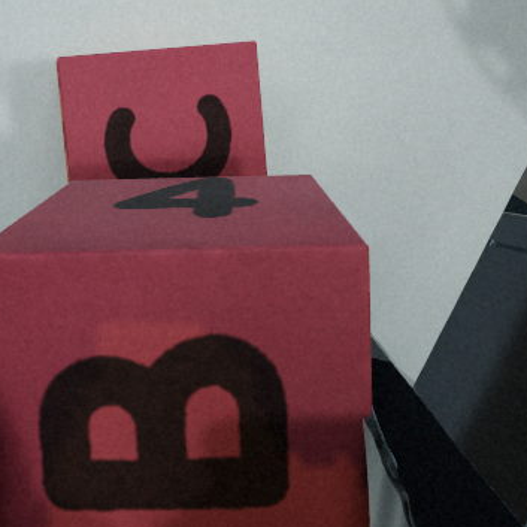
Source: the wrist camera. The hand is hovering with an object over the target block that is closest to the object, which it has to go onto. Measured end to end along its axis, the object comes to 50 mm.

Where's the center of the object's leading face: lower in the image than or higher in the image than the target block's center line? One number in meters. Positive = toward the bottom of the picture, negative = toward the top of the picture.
0.0275
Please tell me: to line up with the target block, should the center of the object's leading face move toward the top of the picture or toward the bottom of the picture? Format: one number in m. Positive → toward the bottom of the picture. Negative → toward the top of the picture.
-0.0275
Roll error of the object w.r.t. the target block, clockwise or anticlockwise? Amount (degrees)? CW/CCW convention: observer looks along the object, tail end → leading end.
clockwise, 3°
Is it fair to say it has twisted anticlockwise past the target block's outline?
No
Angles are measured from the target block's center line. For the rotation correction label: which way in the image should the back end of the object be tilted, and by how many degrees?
Right, 15°
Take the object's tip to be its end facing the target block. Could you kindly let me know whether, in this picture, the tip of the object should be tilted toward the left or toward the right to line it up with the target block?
The tip should be tilted toward the left.
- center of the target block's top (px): (170, 148)
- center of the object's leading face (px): (194, 296)
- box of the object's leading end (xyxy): [71, 173, 317, 415]
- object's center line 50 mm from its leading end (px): (173, 445)
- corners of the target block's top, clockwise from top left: (55, 56), (257, 39), (273, 232), (77, 264)
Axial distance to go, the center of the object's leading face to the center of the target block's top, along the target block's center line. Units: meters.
Unclear from nearly end-on: probably 0.0190 to 0.0350 m. A look from the side would help.
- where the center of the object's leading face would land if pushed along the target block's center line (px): (173, 258)
